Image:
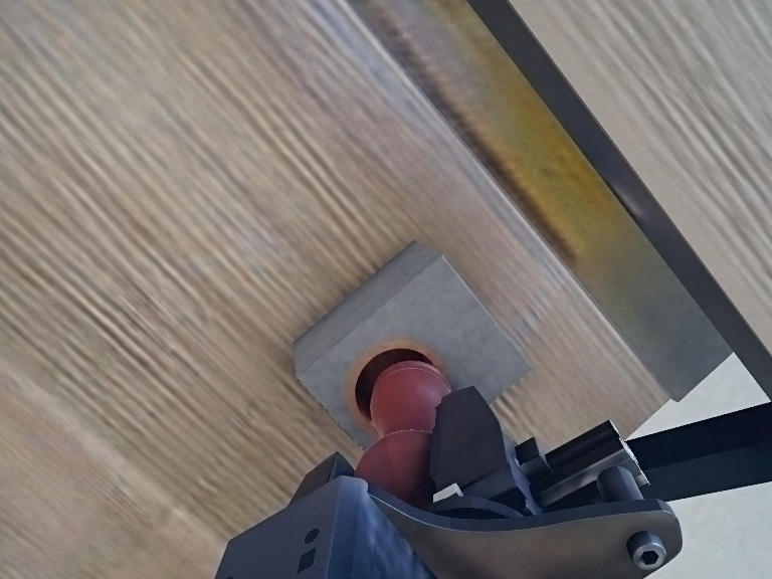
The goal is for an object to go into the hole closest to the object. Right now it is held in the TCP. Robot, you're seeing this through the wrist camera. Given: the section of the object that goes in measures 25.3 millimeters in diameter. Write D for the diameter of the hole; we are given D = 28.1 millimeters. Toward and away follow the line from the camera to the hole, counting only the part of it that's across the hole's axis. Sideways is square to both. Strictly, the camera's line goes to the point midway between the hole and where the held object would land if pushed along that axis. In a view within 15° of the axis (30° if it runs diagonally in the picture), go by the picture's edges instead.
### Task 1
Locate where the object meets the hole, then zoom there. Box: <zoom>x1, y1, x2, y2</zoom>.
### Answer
<zoom>300, 290, 560, 550</zoom>
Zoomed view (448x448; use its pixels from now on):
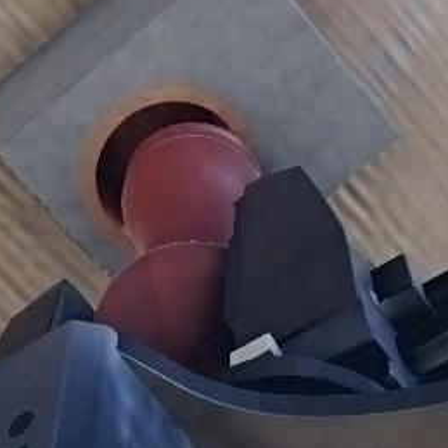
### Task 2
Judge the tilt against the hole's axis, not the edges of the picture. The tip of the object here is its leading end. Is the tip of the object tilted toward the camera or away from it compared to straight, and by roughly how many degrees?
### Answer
Toward the camera, 3°
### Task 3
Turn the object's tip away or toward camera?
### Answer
away
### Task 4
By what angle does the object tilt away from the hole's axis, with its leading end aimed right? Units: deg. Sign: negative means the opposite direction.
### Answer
14
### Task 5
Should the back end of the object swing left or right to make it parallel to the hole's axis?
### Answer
Right
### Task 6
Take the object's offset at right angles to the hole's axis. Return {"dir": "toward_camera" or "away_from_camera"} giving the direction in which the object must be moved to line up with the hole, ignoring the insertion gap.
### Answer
{"dir": "toward_camera"}
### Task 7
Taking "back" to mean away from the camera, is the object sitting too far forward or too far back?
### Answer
too far back
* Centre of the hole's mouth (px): (171, 174)
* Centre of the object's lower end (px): (193, 182)
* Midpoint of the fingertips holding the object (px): (192, 281)
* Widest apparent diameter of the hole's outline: 152 px
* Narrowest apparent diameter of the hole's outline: 141 px
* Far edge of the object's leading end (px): (224, 234)
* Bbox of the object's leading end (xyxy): [125, 120, 261, 241]
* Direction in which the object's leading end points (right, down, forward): [0.03, -0.33, 0.94]
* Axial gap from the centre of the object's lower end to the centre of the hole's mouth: 4 mm
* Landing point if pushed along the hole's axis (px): (188, 174)
